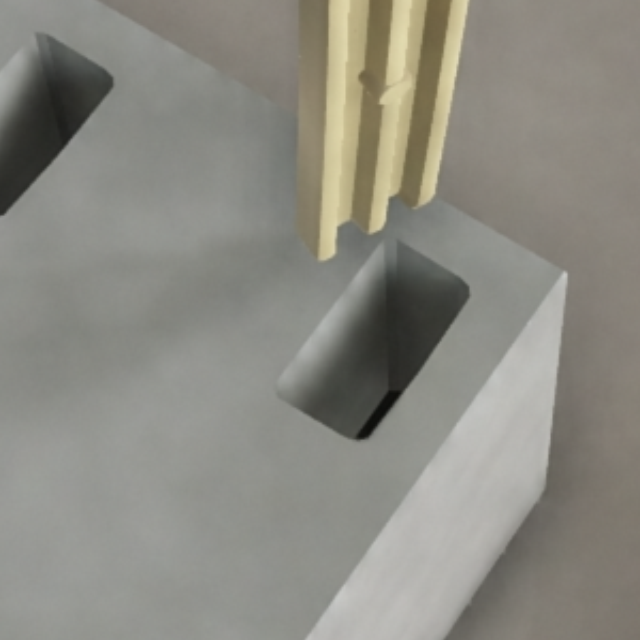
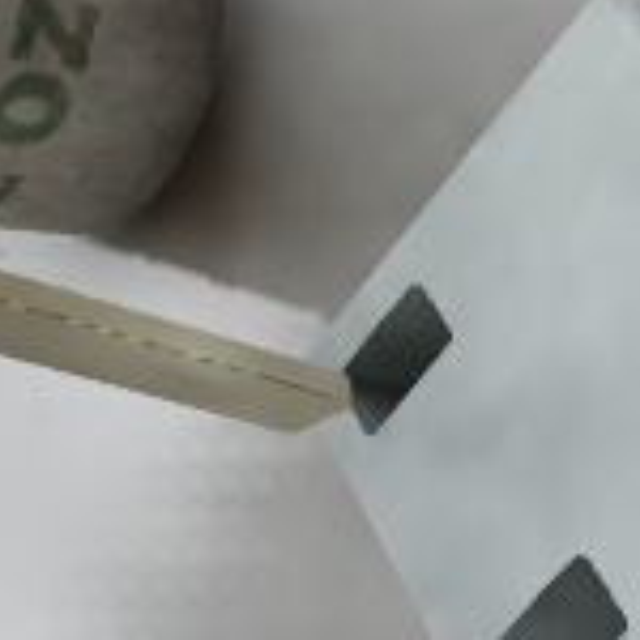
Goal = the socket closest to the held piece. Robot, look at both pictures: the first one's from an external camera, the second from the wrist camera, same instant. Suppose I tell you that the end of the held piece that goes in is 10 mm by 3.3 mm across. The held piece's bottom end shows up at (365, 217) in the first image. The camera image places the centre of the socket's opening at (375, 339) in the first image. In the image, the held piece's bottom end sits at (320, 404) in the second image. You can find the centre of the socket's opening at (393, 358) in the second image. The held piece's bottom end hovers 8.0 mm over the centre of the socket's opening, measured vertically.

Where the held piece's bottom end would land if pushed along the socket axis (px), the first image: (367, 269)
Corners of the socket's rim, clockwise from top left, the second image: (417, 275), (455, 337), (369, 441), (334, 377)
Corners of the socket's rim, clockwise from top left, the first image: (387, 233), (479, 287), (362, 449), (268, 391)

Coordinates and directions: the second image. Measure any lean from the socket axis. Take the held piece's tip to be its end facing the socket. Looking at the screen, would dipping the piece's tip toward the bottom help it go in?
No

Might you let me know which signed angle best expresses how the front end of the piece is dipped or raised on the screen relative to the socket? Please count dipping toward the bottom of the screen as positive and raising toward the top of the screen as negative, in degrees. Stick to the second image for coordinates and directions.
+5°
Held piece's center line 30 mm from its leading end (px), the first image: (387, 13)

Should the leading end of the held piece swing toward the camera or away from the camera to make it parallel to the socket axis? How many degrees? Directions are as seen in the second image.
Away, 3°
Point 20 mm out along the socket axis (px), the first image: (370, 203)

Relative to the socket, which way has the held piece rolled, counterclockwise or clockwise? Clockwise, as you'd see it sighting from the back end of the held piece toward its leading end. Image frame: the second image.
Clockwise

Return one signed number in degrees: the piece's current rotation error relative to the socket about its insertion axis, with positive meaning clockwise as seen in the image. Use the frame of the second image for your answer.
24

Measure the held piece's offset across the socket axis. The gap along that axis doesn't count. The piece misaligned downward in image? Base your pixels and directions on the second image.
Yes

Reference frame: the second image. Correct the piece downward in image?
No
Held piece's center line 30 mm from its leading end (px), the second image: (55, 327)
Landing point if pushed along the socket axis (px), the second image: (385, 415)

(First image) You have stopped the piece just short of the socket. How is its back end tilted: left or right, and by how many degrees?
Right, 3°

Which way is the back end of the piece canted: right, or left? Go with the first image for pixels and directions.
It's canted right.
